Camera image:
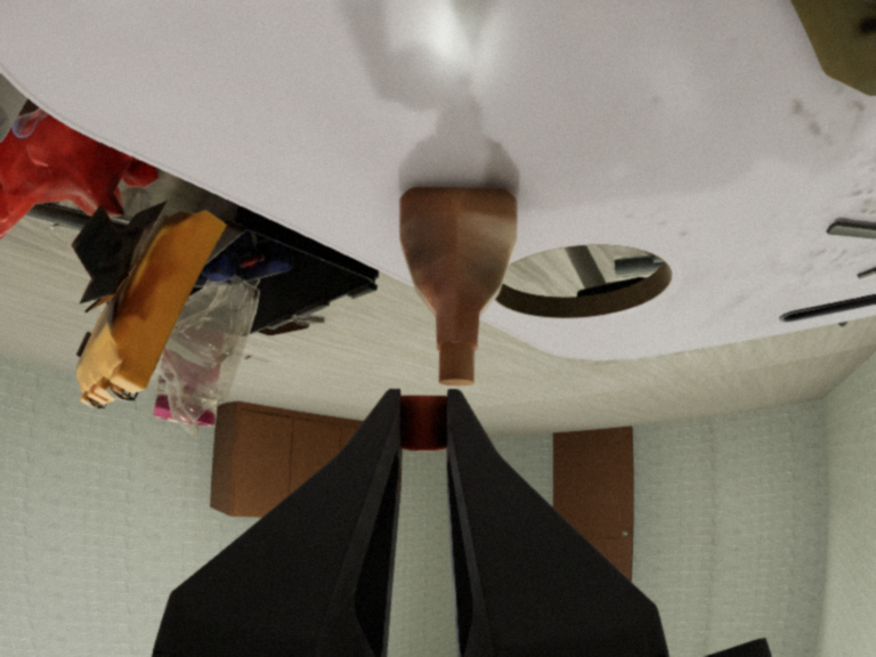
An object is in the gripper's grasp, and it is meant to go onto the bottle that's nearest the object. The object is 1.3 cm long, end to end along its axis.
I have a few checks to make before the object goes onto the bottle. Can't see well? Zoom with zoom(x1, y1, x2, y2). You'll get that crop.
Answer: zoom(370, 320, 550, 500)
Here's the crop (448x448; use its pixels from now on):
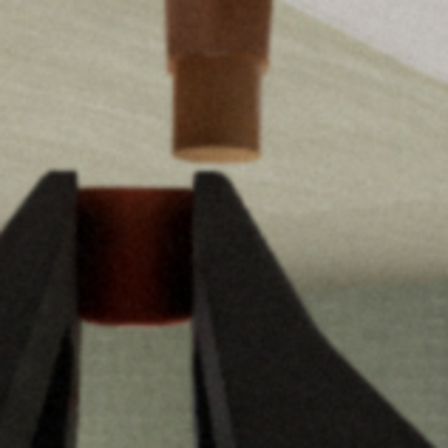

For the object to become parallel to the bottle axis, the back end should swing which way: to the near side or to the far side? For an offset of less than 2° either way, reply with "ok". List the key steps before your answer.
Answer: If it were straight, the object would be seen about 81° from end-on
It's seen about 89° from end-on
Its back end leans 89 - 81 = 8° to the far side, so its leading end points to the near side
Answer: near side

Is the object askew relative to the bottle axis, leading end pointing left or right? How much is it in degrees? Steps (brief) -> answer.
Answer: Leading end at [135, 187]
10 mm back along its center line: [135, 287]
If it were straight, that would be at [132, 287]
The difference has a component of 2.1 px right
At about 10.13 px/mm, that's 2.1 / 10.13 = 0.2 mm
Its back end leans asin(0.2 / 10) = 1° that way, so its leading end points left
Answer: left, 1°

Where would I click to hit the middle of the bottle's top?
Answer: [216, 155]

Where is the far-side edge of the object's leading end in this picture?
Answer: [137, 188]

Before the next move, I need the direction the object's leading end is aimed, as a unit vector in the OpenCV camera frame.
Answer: [0.00, -0.99, 0.16]

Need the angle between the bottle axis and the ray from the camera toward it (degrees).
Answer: 79°

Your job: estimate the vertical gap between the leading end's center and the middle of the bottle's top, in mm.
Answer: 3.8 mm

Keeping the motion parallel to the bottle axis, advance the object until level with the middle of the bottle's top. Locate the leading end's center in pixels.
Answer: [136, 149]

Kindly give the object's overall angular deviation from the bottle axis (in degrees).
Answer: 8°
